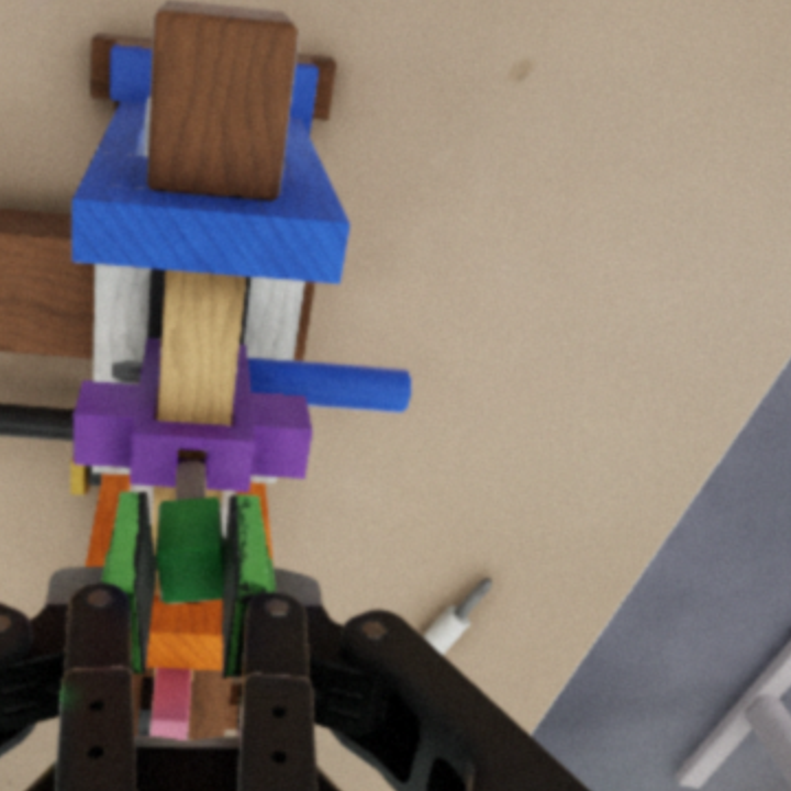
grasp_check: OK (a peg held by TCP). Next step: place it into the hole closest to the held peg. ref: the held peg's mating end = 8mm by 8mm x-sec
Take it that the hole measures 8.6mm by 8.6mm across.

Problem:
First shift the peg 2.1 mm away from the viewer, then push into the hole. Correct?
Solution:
Not yet. Swing the peg's rear end 3° away from the viewer, pivoting on its leading end. Turn it 9° clockwise, as seen from its rear end. Then make that move, and guide it straight in.

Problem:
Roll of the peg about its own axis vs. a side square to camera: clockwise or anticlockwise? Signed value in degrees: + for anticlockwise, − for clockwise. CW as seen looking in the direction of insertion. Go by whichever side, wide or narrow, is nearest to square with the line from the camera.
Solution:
5

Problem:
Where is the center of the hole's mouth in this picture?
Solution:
[191, 463]

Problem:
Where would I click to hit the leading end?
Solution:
[191, 468]

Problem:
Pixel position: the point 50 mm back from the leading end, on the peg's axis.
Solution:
[191, 573]

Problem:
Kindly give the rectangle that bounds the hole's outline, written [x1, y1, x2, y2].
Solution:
[175, 449, 208, 477]

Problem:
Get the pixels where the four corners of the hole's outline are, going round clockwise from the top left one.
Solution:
[176, 449], [208, 451], [206, 477], [175, 476]

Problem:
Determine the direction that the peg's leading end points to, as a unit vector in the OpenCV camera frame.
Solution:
[-0.05, -0.46, 0.89]

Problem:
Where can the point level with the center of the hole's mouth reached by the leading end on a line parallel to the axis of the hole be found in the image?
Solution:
[191, 457]
